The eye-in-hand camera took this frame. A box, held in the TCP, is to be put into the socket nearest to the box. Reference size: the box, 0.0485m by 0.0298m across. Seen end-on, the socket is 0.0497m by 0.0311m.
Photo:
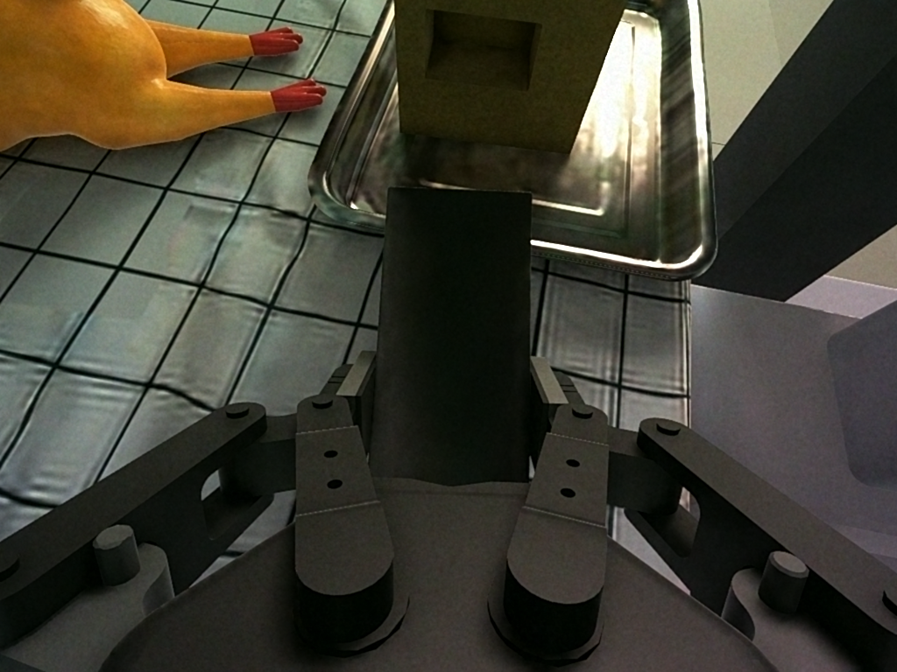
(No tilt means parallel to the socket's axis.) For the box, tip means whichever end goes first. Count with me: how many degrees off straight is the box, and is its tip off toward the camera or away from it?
12 degrees, toward the camera.
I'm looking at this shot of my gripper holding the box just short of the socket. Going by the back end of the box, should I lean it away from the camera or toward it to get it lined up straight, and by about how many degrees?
Toward the camera, 12°
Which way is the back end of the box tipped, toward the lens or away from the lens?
Away from the lens
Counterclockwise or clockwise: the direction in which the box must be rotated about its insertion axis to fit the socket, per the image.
clockwise
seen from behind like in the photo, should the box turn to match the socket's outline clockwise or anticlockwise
clockwise
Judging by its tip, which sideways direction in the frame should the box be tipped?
Right
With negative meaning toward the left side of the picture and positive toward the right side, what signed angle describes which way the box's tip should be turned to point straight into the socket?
+5°
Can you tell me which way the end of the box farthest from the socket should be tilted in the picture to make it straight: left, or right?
Left
